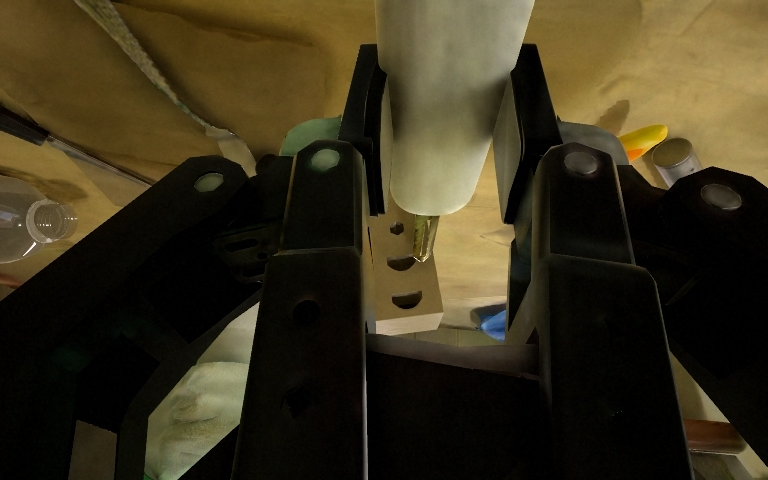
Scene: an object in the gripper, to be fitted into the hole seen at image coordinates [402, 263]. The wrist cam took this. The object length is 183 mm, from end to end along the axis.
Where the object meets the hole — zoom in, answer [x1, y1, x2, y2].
[370, 220, 490, 340]
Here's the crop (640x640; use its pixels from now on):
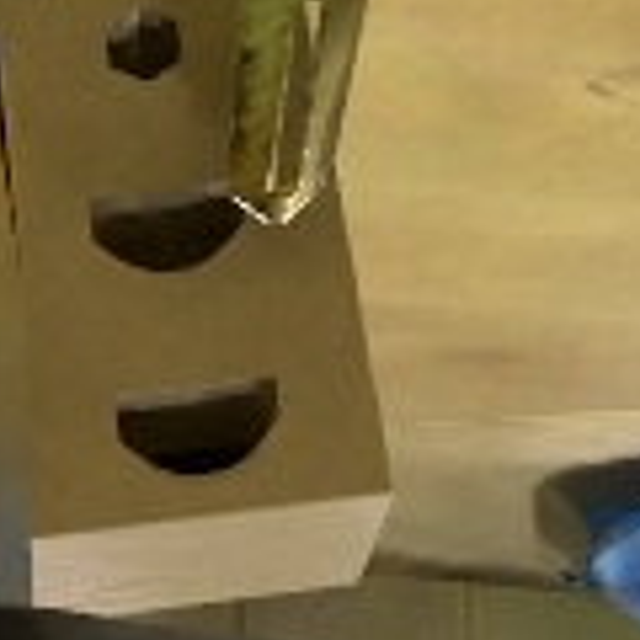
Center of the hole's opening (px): (171, 229)
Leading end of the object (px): (278, 220)
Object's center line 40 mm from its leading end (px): (300, 47)
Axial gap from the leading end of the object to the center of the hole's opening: 1.4 mm
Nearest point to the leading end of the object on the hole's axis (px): (171, 224)
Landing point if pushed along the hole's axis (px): (277, 225)
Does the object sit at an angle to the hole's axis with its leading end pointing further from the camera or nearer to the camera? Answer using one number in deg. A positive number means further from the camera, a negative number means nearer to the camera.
0
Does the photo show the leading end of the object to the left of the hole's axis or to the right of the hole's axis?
Right
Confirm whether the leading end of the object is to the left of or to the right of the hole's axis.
Right
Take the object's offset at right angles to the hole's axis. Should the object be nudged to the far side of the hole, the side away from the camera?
No
